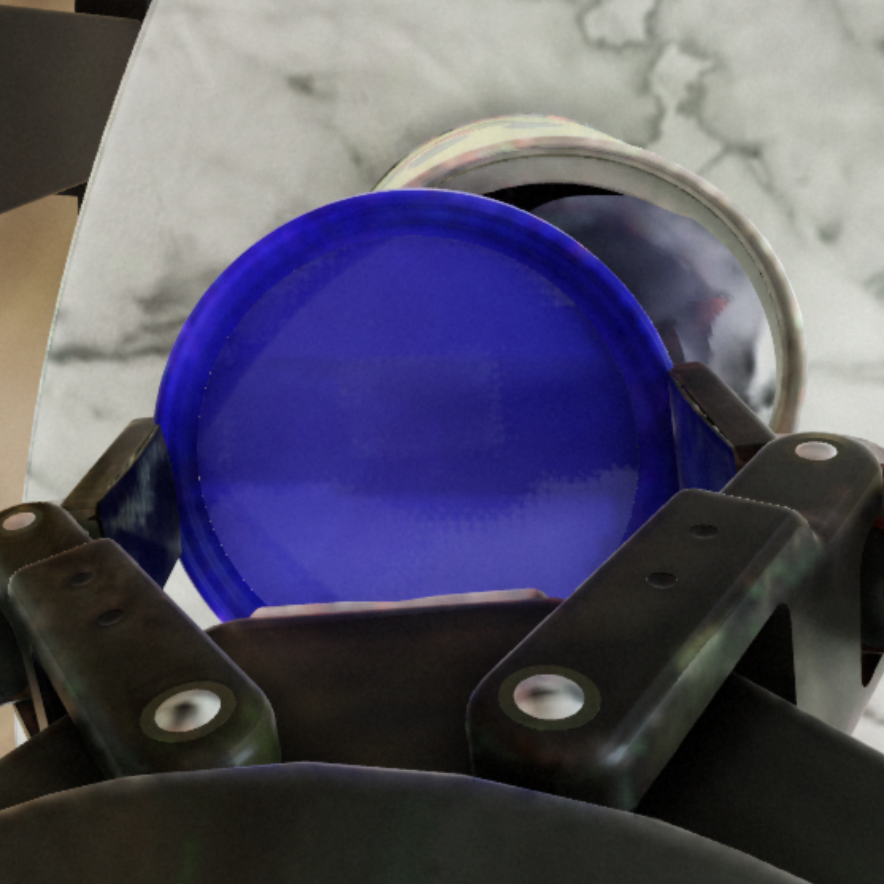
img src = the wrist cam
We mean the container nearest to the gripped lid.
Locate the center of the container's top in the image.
[546, 384]
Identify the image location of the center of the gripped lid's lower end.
[411, 450]
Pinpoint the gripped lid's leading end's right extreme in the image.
[683, 422]
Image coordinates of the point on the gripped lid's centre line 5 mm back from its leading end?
[410, 458]
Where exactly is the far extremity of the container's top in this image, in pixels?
[571, 605]
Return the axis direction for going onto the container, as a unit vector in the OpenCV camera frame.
[0.13, -0.24, 0.96]
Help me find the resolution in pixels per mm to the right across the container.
6.0
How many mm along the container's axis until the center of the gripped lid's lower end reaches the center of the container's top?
9 mm
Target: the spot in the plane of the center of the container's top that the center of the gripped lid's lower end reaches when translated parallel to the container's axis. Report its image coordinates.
[412, 430]
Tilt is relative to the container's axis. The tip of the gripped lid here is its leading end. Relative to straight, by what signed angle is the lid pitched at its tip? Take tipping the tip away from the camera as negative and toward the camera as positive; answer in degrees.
-7°
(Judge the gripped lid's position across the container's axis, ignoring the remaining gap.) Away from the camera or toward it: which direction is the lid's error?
Away from the camera.
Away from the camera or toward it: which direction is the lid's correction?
Toward the camera.
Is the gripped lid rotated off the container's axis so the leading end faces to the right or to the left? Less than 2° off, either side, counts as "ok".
ok
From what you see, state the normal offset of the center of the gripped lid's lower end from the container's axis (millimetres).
24 mm
